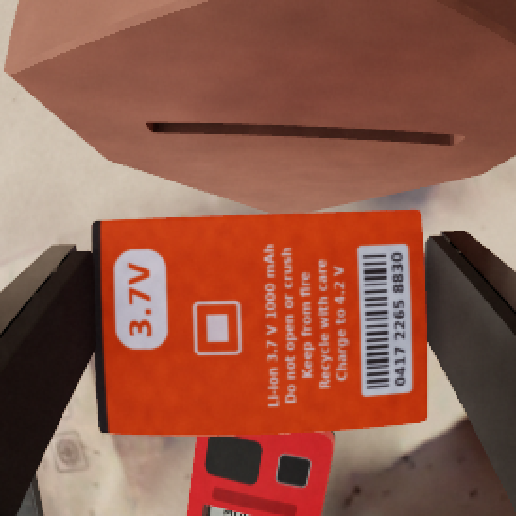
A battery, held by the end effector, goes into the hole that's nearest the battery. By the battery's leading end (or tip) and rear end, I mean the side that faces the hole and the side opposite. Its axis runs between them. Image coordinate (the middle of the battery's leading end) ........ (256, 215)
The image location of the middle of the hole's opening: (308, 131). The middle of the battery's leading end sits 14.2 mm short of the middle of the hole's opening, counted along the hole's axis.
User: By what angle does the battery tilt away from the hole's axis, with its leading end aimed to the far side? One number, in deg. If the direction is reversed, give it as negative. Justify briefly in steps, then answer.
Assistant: Leading end at (256, 215)
30 mm back along its center line: (263, 407)
If it were straight, that would be at (249, 408)
The difference has a component of 0.8 px to the far side
At about 1.46 px/mm, that's 0.8 / 1.46 = 0.5 mm
Its rear end leans asin(0.5 / 30) = 1° that way, so its leading end points to the near side
Answer: -1
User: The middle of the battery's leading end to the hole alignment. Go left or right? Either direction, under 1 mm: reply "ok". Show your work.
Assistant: Leading end at (256, 215), hole at (308, 131)
Gap along the axis ≈ 14.2 mm
Pushed straight in, it lands at (260, 128)
Its miss has a component of 48.1 px left
Scale that way ≈ 6.19 px/mm
Offset = 48.1 / 6.19 = 7.8 mm
Answer: Right
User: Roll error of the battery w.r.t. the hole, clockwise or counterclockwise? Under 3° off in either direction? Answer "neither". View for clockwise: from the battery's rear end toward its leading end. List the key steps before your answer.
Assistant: Across its leading end, its midline runs from (94, 221) to (418, 210)
Matched to the hole, that would run from (95, 221) to (419, 210)
So it's rolled about 1° clockwise
Answer: neither
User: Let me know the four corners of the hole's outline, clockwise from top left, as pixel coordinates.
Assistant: (143, 121), (467, 135), (454, 145), (151, 133)
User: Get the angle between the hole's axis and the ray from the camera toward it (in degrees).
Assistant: 73°
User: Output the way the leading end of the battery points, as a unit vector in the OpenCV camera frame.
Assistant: [-0.03, -0.99, 0.12]
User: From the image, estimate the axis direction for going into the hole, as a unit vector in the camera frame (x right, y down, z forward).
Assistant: [0.04, -0.99, 0.14]
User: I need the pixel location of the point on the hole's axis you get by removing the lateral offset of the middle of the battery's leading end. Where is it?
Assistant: (306, 218)
